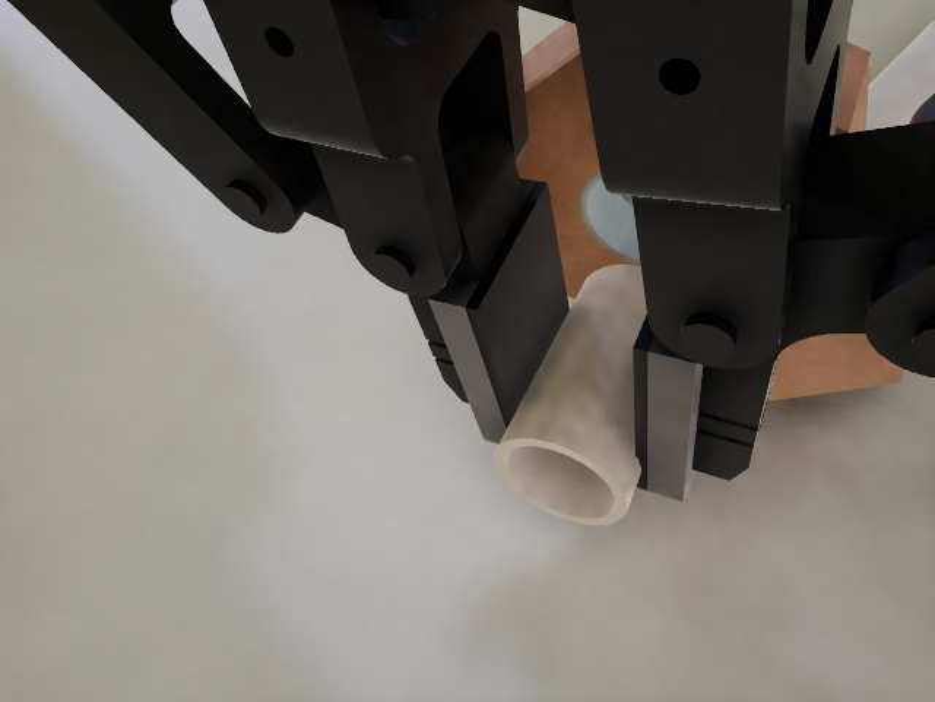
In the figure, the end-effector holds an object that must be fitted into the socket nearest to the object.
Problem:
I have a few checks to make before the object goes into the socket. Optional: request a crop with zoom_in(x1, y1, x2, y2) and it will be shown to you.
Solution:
zoom_in(400, 170, 900, 670)
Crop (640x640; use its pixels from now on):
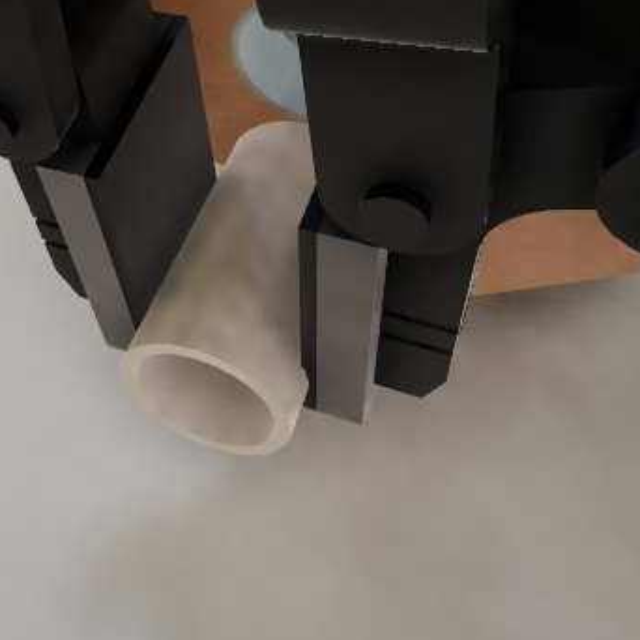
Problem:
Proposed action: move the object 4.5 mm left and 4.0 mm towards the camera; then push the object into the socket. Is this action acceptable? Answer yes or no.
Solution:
No. Tilt the object's back end 5° away from the camera, pivoting on its leading end. Then make that move, and guide it straight in.
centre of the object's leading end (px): (303, 180)
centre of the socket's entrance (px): (314, 63)
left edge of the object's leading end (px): (232, 149)
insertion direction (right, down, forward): [0.42, -0.77, 0.48]
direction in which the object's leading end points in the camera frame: [0.44, -0.72, 0.54]
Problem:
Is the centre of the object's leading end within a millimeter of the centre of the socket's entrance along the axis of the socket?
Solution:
no
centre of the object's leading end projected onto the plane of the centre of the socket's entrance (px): (339, 95)
